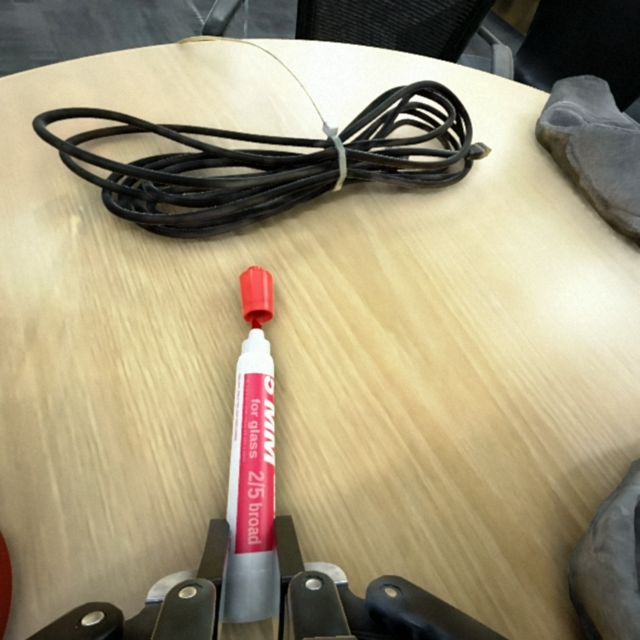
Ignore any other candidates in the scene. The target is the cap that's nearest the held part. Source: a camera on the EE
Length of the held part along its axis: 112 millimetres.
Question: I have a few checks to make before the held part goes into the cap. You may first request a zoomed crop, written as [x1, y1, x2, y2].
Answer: [200, 290, 300, 390]
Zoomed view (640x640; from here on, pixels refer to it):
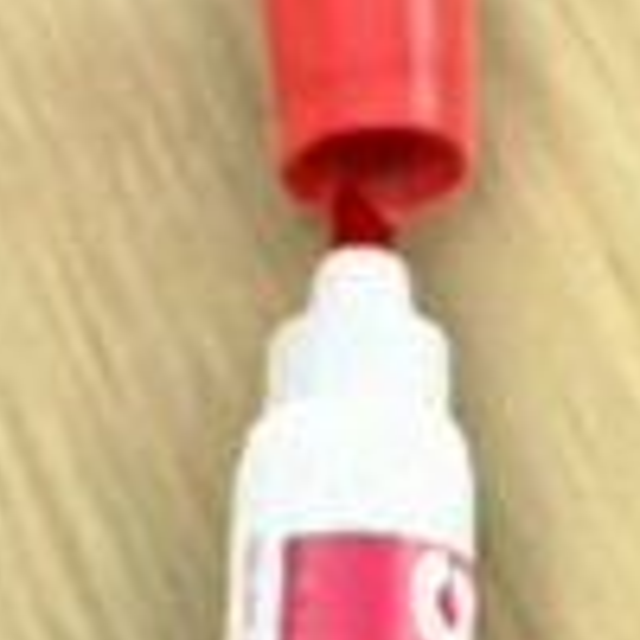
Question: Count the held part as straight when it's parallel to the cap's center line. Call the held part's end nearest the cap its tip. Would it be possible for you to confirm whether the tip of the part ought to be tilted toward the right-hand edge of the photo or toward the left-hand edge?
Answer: It ought to be tilted toward the left-hand edge.
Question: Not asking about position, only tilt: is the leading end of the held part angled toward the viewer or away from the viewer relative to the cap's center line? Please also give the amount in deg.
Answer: 2° away
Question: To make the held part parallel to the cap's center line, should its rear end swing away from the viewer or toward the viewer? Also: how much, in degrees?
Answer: 2° away
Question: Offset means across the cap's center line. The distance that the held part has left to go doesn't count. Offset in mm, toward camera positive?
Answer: 2.4 mm
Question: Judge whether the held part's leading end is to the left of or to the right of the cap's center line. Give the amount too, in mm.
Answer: 1.5 mm left
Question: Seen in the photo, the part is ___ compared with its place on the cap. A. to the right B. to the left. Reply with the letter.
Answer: B
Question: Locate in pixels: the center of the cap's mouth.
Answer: (373, 171)
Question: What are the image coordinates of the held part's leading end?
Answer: (355, 194)
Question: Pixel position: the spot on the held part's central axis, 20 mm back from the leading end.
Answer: (347, 432)
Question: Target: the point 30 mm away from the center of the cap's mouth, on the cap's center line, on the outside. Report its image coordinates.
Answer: (398, 532)
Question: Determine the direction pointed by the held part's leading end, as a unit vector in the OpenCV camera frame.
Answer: [-0.07, -0.85, 0.52]
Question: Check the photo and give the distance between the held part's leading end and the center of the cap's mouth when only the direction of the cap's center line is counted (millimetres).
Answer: 3.4
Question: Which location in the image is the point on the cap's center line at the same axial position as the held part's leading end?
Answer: (376, 208)
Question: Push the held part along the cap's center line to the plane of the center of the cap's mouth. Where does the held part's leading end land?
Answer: (352, 156)
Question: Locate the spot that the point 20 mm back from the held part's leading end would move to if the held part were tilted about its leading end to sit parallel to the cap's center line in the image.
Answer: (370, 435)
